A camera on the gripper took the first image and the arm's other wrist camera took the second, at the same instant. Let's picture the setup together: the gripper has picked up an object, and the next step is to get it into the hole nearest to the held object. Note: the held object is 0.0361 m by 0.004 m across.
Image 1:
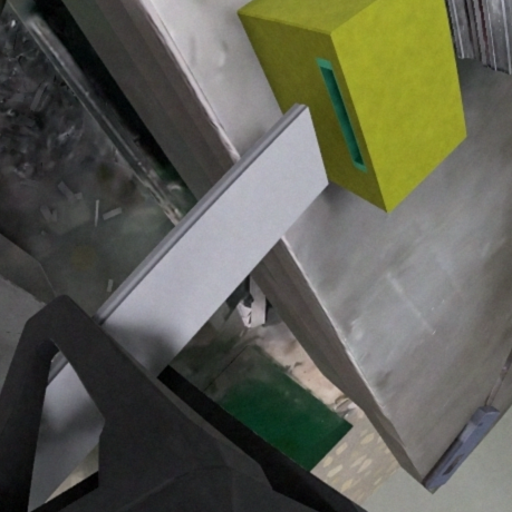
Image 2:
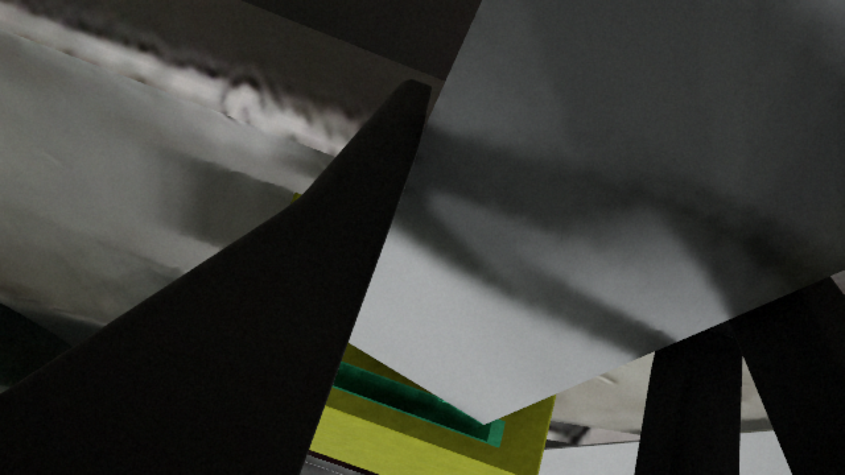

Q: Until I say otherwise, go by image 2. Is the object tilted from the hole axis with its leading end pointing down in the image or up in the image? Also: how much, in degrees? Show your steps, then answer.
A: Leading end at (412, 370)
50 mm back along its center line: (471, 315)
If it were straight, that would be at (494, 288)
The difference has a component of 28.0 px down in the image
At about 6.21 px/mm, that's 28.0 / 6.21 = 4.5 mm
Its back end leans asin(4.5 / 50) = 5° that way, so its leading end points up in the image
Answer: up, 5°

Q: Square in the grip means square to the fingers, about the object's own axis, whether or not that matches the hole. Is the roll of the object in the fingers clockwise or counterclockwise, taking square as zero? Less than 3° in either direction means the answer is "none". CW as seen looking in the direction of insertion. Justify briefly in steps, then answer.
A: Across its leading end, its midline runs from (337, 324) to (488, 416)
Square in the fingers, that would run from (328, 343) to (496, 396)
So it's rolled about 14° clockwise
Answer: clockwise

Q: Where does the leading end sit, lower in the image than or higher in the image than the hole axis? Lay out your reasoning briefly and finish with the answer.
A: Leading end at (412, 370), hole at (409, 400)
Gap along the axis ≈ 11.2 mm
Pushed straight in, it lands at (399, 383)
Its miss has a component of 17.0 px up in the image
Scale that way ≈ 4.61 px/mm
Offset = 17.0 / 4.61 = 3.7 mm
Answer: higher

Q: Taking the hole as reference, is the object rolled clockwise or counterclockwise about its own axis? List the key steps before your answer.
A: Across its leading end, its midline runs from (337, 324) to (488, 416)
Matched to the hole, that would run from (329, 340) to (495, 399)
So it's rolled about 12° clockwise
Answer: clockwise

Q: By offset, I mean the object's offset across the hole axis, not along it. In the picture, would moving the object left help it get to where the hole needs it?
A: No

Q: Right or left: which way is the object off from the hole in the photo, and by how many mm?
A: Left, 2.2 mm

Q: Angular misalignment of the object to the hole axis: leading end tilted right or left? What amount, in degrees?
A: right, 4°

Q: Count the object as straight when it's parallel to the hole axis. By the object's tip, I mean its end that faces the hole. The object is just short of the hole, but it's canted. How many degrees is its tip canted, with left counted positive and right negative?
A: -4°

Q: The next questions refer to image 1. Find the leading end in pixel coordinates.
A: (314, 145)

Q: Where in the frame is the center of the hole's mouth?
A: (343, 118)

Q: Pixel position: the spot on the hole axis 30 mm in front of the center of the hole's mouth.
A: (269, 181)

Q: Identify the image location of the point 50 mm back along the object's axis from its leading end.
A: (198, 270)

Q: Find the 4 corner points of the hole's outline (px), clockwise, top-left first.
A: (319, 65), (332, 70), (364, 166), (353, 160)

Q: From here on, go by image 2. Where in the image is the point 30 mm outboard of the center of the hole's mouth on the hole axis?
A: (450, 364)

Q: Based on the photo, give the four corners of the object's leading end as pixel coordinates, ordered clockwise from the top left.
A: (342, 316), (493, 407), (484, 424), (331, 332)

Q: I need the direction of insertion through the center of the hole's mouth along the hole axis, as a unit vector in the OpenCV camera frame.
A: [-0.26, 0.38, 0.89]

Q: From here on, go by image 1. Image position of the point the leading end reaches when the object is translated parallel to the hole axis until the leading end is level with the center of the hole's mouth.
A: (340, 124)
